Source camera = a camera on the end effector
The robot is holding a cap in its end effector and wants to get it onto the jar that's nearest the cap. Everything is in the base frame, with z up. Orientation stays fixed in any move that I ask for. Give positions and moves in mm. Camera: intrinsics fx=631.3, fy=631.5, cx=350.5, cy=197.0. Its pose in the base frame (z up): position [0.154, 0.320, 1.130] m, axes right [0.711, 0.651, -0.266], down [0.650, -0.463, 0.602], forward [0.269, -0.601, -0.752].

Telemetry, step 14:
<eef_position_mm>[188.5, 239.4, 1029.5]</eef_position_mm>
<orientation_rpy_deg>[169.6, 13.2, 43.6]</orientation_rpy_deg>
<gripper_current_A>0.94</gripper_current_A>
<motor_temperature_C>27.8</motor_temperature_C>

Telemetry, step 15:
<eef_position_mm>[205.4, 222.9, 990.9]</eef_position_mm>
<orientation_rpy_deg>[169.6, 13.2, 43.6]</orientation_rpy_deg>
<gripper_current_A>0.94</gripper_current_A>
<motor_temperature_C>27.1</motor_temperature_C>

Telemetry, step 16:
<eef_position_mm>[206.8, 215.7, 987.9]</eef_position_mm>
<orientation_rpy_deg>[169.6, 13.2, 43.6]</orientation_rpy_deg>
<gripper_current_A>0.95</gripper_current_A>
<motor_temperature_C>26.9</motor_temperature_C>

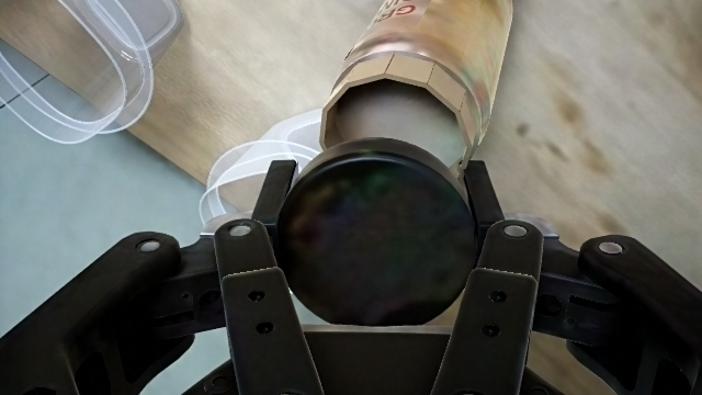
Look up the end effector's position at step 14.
[188.5, 239.4, 1029.5]

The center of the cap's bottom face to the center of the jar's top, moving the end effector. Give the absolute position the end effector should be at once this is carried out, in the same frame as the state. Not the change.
[198.4, 224.0, 967.4]
